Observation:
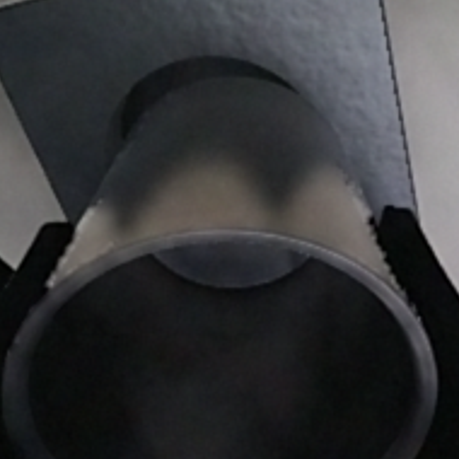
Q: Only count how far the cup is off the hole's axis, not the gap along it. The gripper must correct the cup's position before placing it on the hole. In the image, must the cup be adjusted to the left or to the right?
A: To the left
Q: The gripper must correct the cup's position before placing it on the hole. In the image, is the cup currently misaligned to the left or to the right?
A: To the right
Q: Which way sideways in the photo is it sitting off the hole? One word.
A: right
